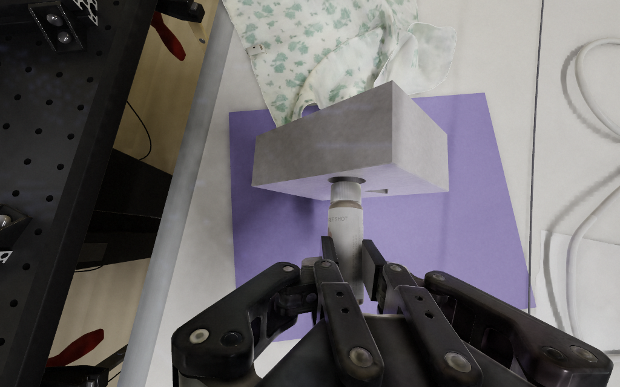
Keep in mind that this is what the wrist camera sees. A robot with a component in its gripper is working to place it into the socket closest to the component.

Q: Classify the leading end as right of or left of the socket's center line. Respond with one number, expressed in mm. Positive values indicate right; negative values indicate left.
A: -0.3

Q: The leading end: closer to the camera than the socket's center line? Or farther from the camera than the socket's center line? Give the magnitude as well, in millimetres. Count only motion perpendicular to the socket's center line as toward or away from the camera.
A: Hard to tell from this view: probably between 6.0 mm closer and 8.0 mm farther. I'd look again from closer, or from another side.

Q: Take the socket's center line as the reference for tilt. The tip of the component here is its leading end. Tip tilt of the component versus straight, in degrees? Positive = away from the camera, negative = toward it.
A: +7°

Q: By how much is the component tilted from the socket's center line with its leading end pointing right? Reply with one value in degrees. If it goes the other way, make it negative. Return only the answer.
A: -1

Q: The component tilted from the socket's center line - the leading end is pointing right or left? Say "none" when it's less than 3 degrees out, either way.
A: none

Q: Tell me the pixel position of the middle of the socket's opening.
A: (346, 180)

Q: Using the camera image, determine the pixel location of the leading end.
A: (345, 185)

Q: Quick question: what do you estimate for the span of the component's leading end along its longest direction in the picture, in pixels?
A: 30 px

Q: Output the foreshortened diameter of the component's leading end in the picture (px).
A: 9 px

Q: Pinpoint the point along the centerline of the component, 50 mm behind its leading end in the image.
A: (345, 257)

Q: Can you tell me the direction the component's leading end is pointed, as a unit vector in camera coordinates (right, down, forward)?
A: [0.05, -0.96, 0.28]

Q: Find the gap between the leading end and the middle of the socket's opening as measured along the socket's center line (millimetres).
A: 2.7 mm

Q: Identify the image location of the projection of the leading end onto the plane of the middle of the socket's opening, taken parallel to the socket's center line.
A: (345, 181)
